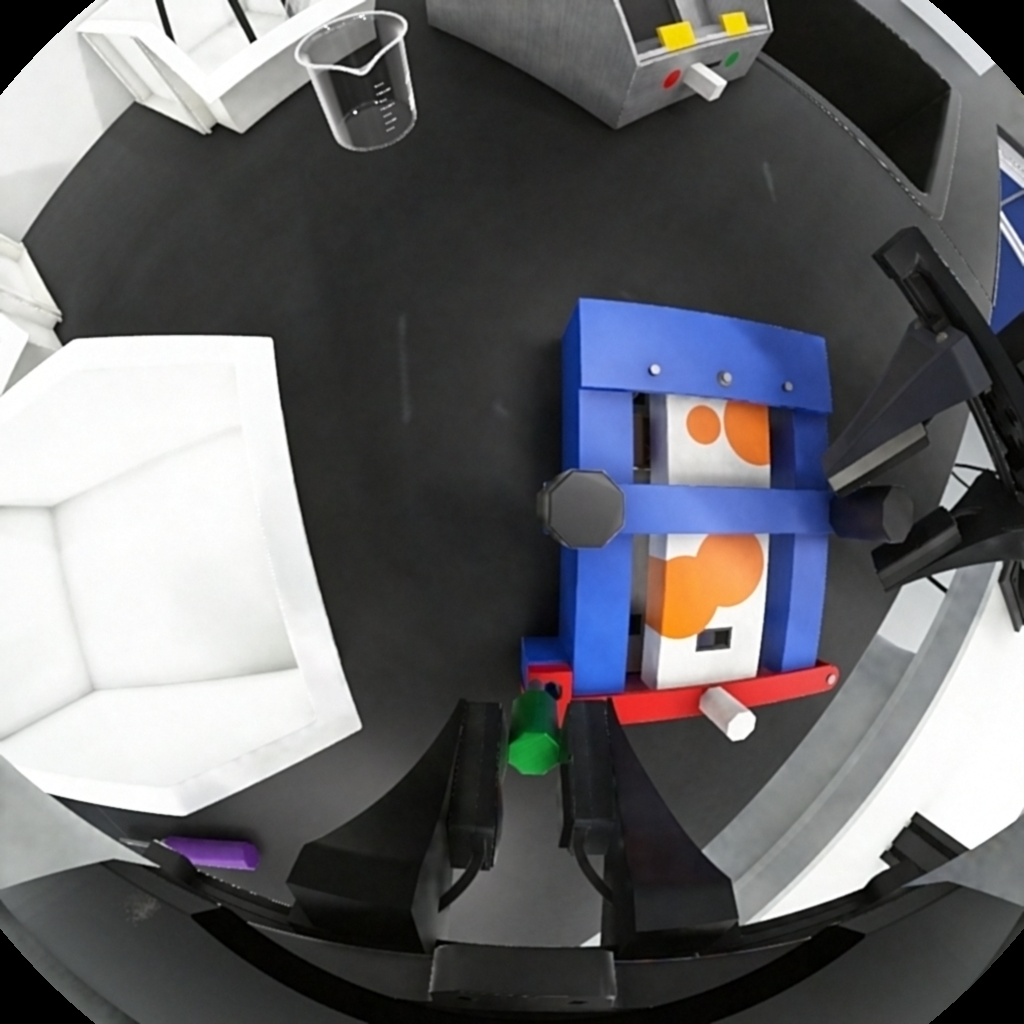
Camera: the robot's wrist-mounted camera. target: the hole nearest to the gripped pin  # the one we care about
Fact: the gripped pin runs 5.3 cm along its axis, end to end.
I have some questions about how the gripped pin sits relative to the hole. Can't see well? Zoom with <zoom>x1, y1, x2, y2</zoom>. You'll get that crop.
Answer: <zoom>490, 640, 590, 740</zoom>
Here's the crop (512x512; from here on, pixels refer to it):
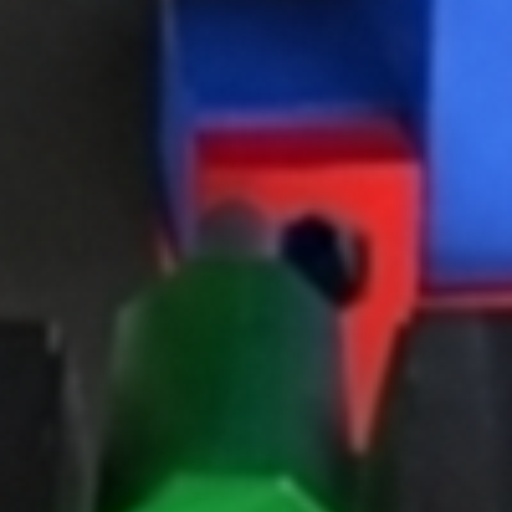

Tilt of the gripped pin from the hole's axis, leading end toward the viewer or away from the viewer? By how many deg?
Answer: away, 2 degrees

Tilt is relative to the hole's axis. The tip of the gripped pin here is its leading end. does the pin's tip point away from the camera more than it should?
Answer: yes

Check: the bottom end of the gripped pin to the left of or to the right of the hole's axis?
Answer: left

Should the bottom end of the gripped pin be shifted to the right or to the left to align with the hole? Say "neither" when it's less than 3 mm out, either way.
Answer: right

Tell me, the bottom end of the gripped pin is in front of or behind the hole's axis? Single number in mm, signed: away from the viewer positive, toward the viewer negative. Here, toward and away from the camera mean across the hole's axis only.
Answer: -6.4

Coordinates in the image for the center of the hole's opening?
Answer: [309, 266]

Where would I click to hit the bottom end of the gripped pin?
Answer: [235, 210]

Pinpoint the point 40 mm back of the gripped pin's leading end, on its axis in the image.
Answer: [227, 470]

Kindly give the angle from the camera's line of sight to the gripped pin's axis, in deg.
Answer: 22 degrees

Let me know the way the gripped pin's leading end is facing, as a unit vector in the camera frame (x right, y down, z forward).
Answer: [0.06, -0.02, 1.00]

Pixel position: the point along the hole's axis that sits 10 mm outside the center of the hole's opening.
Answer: [327, 322]

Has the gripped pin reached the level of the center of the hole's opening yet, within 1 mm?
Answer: yes

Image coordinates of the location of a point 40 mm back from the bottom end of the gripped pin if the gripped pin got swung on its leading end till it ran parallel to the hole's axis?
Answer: [302, 469]

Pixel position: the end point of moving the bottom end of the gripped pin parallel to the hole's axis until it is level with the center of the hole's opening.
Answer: [234, 207]

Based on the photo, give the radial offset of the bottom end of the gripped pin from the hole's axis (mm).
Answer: 7.5 mm
